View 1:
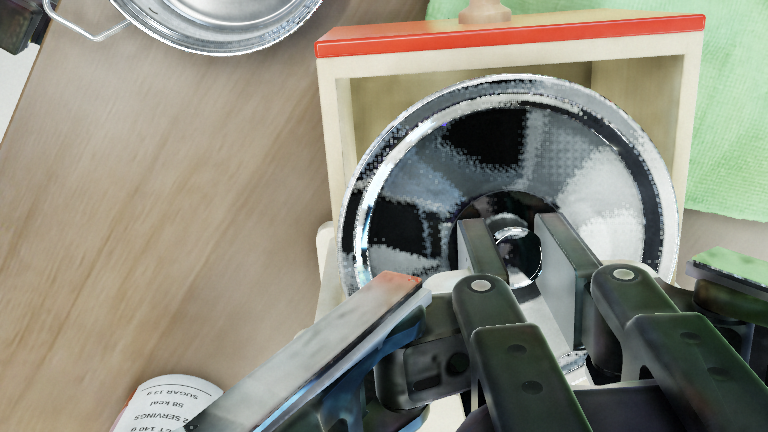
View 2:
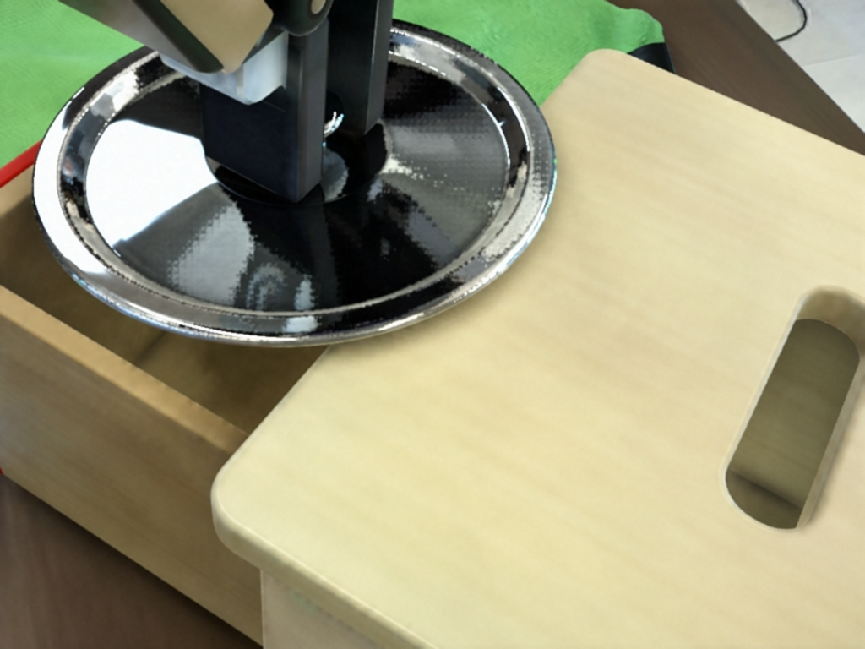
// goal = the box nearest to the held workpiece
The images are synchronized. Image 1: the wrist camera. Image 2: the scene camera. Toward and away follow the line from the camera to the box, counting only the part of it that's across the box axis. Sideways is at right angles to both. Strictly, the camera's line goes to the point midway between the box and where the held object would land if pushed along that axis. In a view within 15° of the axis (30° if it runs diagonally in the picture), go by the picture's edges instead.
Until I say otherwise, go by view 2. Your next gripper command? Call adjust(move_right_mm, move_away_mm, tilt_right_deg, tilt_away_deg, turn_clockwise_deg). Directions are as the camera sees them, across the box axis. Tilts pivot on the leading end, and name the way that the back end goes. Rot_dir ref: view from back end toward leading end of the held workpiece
adjust(8.8, -0.1, 6, -3, 0)
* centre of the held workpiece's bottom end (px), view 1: (505, 245)
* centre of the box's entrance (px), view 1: (508, 242)
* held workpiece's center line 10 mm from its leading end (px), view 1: (512, 256)
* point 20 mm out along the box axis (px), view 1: (522, 269)
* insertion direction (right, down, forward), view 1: [-0.01, -0.36, 0.93]
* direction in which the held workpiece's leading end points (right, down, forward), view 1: [0.00, -0.25, 0.97]
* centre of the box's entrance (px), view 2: (341, 229)
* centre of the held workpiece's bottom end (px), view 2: (300, 160)
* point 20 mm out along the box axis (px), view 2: (346, 157)
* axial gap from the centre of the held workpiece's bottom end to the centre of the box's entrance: 18.6 mm
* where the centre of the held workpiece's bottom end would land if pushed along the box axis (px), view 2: (298, 226)
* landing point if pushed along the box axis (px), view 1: (493, 222)
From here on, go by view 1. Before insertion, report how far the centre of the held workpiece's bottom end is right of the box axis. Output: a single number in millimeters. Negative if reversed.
-1.2
